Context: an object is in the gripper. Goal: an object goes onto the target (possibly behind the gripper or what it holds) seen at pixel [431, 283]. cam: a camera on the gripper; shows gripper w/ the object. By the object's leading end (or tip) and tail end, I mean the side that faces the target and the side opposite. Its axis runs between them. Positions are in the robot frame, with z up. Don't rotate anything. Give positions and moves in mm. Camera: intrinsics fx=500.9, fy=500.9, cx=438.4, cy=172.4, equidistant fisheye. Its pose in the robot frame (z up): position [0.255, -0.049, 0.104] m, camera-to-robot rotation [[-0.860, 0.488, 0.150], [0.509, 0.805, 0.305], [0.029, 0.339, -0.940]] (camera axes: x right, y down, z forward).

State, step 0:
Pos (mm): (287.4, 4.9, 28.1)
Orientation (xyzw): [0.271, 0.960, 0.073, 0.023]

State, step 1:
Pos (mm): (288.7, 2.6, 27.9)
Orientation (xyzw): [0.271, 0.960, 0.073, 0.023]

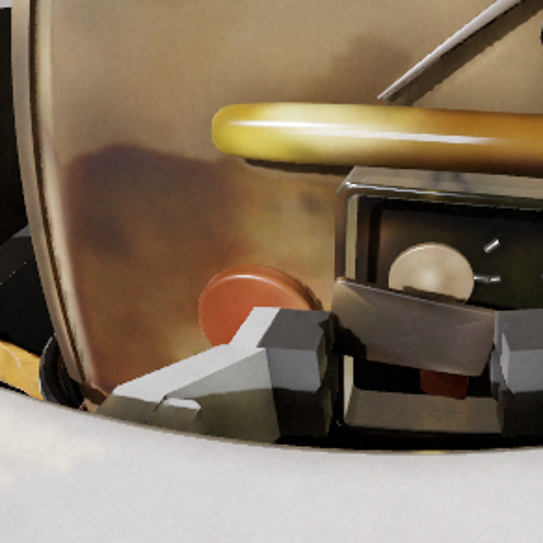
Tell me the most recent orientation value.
[0.271, 0.960, 0.073, 0.023]

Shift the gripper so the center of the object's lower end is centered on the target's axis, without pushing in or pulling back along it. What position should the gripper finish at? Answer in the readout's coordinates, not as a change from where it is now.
(288.5, 9.4, 27.9)
